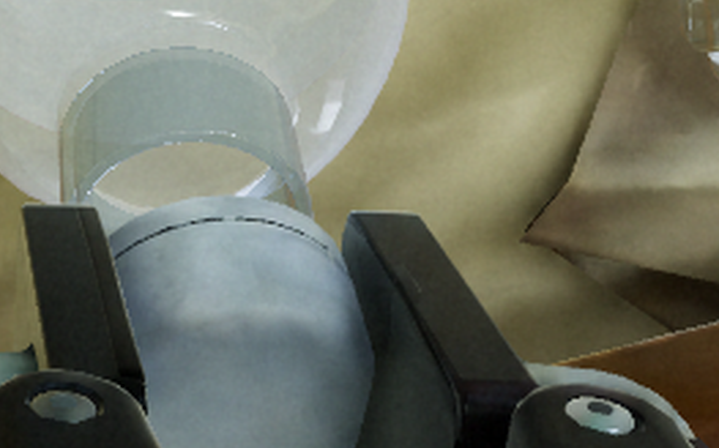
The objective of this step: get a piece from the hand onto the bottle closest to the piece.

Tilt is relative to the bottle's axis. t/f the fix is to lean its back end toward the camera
true

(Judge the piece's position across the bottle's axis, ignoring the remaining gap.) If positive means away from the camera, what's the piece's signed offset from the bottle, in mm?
-4.3 mm

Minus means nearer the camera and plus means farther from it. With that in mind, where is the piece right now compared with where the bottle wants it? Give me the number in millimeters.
-4.3 mm

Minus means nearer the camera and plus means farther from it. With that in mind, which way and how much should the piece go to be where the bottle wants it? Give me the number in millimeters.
+4.3 mm

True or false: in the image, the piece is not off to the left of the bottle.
True

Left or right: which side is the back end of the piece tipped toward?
Right

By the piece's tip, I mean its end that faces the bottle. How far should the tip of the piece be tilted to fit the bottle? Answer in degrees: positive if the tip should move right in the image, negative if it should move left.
+4°
